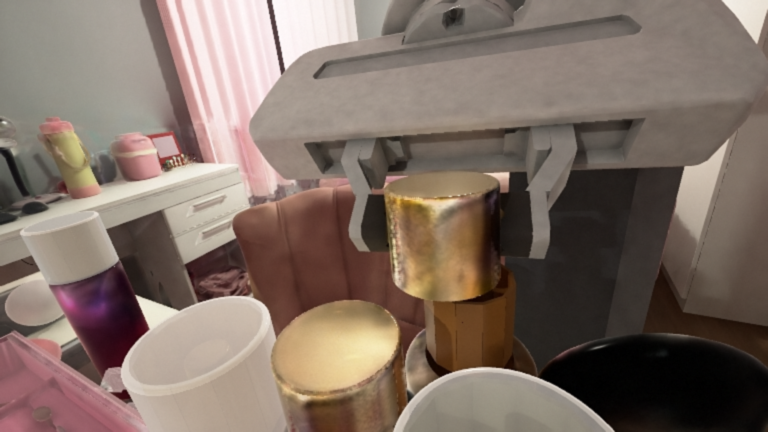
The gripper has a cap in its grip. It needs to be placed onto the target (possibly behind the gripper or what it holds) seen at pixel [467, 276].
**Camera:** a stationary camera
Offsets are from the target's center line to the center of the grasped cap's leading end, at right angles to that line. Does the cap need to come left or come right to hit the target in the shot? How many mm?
Right, 8.5 mm
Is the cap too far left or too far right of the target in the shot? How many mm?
Left, 8.5 mm
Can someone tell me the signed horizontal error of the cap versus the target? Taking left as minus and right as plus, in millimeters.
-8.5 mm
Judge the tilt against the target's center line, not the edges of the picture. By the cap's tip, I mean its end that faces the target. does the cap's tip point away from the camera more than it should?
no
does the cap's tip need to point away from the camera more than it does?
yes
